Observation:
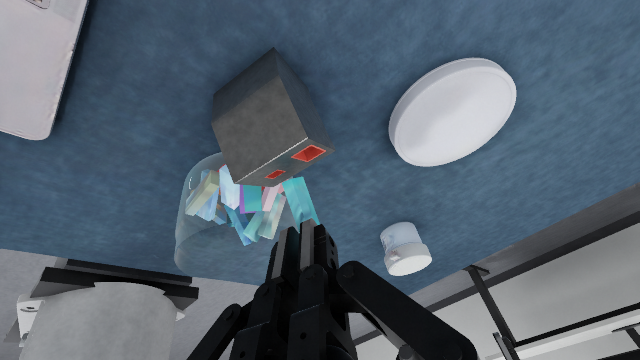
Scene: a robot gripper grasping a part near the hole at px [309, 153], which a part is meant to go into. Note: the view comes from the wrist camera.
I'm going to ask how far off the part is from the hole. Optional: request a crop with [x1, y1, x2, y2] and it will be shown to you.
[230, 110, 360, 240]
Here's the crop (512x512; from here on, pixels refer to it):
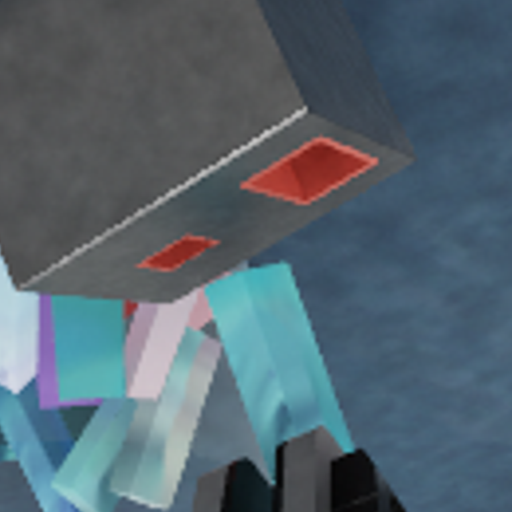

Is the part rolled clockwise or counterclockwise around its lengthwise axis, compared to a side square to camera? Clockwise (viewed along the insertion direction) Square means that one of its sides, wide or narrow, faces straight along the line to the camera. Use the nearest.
Counterclockwise

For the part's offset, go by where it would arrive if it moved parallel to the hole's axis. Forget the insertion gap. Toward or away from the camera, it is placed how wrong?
Too far away from the camera

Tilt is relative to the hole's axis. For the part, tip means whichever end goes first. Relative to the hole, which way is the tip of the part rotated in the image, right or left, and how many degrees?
Right, 4.2 degrees

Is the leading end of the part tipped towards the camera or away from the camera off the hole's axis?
Towards
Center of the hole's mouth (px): (312, 173)
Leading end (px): (245, 273)
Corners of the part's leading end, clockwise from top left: (201, 286), (239, 270), (288, 260), (251, 275)
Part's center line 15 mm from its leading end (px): (278, 364)
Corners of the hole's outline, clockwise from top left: (248, 184), (318, 141), (371, 162), (306, 201)
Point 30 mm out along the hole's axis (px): (394, 351)
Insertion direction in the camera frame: [-0.40, -0.88, 0.24]
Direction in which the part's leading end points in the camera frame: [-0.34, -0.94, 0.05]

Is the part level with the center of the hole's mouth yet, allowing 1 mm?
No
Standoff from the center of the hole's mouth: 7.8 mm
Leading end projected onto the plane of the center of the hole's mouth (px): (226, 229)
